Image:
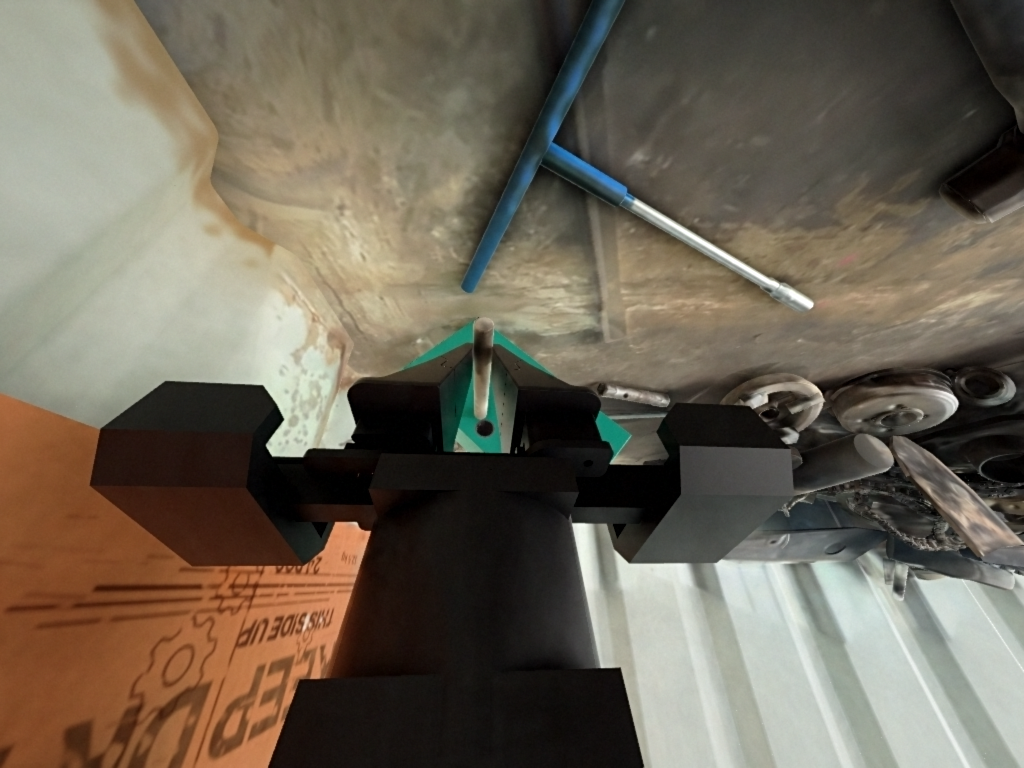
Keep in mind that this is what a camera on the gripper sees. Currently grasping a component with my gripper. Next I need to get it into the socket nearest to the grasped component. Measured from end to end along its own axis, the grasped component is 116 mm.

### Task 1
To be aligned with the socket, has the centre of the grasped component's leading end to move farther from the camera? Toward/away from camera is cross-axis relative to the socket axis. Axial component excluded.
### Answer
No
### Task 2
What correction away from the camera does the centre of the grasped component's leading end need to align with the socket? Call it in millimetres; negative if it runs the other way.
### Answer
-9.8
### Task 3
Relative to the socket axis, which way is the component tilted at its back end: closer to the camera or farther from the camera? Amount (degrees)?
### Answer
Closer, 5°
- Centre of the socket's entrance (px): (484, 428)
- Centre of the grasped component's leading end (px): (480, 414)
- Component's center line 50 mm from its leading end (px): (481, 386)
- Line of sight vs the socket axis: 24°
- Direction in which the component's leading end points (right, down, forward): [-0.10, 0.46, 0.88]
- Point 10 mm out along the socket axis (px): (485, 423)
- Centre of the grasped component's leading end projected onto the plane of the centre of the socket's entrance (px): (480, 417)
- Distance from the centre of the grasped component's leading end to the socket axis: 10.6 mm
